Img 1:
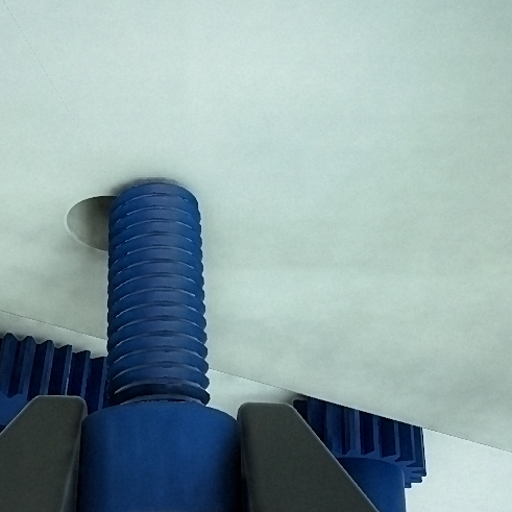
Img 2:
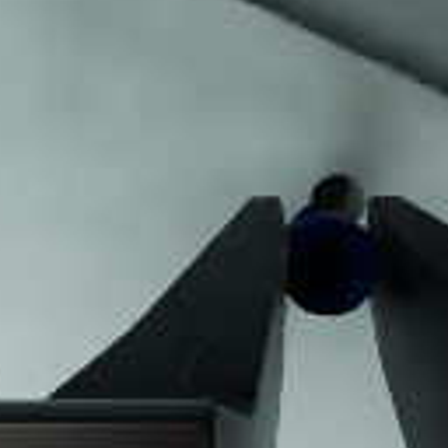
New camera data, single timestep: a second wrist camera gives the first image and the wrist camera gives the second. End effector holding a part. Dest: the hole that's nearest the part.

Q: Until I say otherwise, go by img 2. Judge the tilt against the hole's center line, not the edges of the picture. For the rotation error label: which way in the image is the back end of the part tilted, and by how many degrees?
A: Left, 6°
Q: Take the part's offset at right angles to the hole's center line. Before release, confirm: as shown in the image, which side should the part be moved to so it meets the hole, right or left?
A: Right
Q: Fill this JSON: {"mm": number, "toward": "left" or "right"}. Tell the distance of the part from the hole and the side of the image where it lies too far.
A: {"mm": 4, "toward": "left"}
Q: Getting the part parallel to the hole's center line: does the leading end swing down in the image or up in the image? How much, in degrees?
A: Up, 1 deg
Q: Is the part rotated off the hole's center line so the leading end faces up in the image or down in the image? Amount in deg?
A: Down, 1 deg
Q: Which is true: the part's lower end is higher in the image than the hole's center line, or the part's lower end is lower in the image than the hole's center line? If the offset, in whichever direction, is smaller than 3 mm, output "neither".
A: Lower
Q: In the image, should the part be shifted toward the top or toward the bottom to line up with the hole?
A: Toward the top
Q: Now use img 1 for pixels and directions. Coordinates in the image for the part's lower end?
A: (154, 210)
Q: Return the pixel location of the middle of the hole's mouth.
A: (114, 226)
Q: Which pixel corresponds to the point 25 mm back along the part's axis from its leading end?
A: (159, 489)
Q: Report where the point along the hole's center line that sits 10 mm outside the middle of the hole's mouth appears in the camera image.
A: (102, 319)
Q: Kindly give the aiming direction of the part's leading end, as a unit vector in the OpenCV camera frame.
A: [0.02, -0.88, 0.48]
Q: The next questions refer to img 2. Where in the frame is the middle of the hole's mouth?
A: (338, 202)
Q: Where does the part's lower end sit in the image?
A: (315, 229)
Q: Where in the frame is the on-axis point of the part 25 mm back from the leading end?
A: (327, 262)
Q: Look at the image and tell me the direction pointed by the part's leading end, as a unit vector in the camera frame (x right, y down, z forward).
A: [0.05, -0.10, 0.99]
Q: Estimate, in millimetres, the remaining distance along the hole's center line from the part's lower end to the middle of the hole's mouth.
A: 1 mm
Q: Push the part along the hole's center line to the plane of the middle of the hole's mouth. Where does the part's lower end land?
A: (314, 228)
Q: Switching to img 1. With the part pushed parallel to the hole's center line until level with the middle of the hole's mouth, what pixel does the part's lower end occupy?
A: (155, 201)
